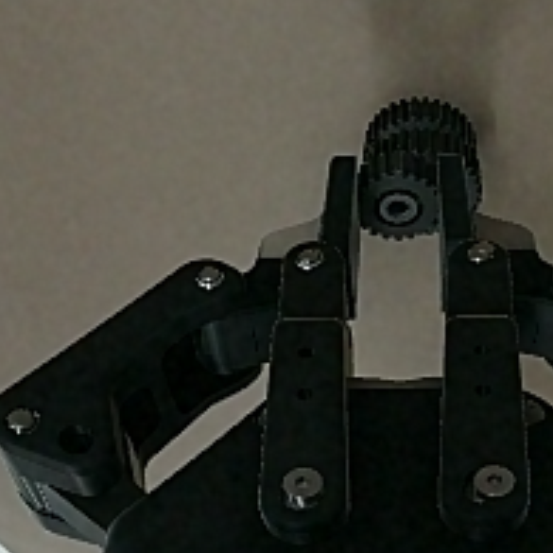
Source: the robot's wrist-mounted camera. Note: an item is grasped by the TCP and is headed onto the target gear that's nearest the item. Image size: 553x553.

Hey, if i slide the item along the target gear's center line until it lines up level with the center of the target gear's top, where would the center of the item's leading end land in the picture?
[398, 159]
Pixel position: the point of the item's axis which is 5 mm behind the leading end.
[397, 196]
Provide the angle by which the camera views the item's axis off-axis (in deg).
37.7 deg
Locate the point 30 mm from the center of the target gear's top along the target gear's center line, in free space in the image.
[420, 277]
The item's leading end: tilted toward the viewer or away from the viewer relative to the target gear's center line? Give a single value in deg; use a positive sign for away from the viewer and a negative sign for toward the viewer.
4.3
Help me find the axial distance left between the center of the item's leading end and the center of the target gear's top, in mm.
10.1 mm
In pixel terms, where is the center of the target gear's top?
[422, 195]
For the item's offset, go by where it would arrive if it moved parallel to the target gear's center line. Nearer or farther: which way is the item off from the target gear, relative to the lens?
Nearer
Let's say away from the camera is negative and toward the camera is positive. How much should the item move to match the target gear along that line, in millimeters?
-12.9 mm
